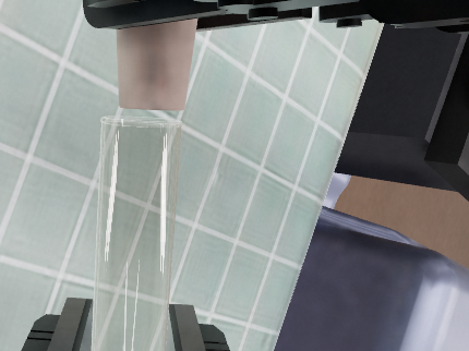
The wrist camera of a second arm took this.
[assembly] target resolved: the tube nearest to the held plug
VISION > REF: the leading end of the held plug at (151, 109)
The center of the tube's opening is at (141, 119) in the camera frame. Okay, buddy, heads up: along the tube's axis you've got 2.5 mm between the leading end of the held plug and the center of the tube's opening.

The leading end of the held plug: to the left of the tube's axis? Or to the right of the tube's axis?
Right

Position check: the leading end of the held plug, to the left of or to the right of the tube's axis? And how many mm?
2.2 mm right

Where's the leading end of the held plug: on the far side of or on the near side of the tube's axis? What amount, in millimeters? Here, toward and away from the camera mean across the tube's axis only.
Can't tell exactly from this view: probably between 11.0 mm to the near side and 10.0 mm to the far side. A closer look or another angle would help.

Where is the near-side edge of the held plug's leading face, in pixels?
(151, 110)

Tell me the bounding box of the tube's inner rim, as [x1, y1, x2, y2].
[106, 116, 176, 121]

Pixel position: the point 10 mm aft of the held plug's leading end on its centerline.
(153, 65)

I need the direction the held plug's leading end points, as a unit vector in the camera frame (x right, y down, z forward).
[-0.04, 0.99, 0.17]

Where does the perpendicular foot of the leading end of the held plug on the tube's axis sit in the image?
(142, 108)

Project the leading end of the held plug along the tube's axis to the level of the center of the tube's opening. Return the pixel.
(151, 120)
